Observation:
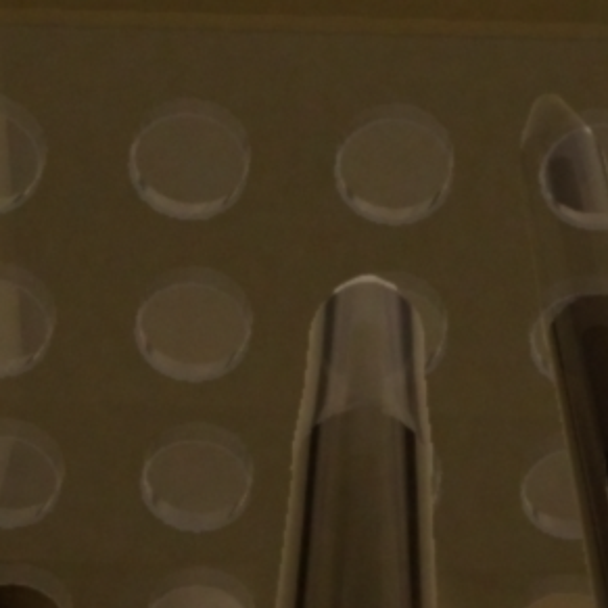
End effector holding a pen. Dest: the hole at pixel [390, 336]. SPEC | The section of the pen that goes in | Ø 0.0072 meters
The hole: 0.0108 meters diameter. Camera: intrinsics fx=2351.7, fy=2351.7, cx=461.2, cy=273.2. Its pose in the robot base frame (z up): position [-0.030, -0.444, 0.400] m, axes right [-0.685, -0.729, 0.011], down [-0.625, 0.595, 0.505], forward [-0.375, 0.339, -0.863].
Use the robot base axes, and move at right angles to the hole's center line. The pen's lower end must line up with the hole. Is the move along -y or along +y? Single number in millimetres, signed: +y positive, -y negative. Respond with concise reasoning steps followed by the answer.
Move right ≈ 2.4 mm, along [-0.72, -0.69, 0.00]
Move to the far side ≈ 9.1 mm, along [-0.69, 0.72, 0.00]
y: 2.4 × -0.69 + 9.1 × 0.72 = 4.9 mm
So: 4.9
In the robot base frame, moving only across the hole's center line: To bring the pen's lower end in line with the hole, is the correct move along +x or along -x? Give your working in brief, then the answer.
Move right ≈ 2.4 mm, along [-0.72, -0.69, 0.00]
Move to the far side ≈ 9.1 mm, along [-0.69, 0.72, 0.00]
x: 2.4 × -0.72 + 9.1 × -0.69 = -8.0 mm
So: -x
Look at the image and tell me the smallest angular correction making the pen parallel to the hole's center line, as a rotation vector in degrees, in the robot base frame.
[-12, -11, 0]
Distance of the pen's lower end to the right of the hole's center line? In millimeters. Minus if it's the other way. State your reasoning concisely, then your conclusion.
Leading end at (368, 291), hole at (390, 336)
Gap along the axis ≈ 6.2 mm
Pushed straight in, it lands at (370, 260)
Its miss has a component of 23.0 px left
Scale that way ≈ 9.74 px/mm
Offset = 23.0 / 9.74 = 2.4 mm
So: -2.4
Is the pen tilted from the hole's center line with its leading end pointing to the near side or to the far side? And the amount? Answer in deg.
far side, 16°
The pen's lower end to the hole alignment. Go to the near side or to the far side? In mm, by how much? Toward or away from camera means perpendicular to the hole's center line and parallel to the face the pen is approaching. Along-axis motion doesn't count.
far side, 9.1 mm
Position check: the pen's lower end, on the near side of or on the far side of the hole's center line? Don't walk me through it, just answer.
near side
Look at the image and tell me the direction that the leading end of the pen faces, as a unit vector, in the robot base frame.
[-0.19, 0.20, -0.96]
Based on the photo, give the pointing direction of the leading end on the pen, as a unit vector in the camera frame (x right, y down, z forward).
[-0.03, -0.25, 0.97]
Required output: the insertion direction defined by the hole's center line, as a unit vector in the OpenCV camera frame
[-0.01, -0.50, 0.86]
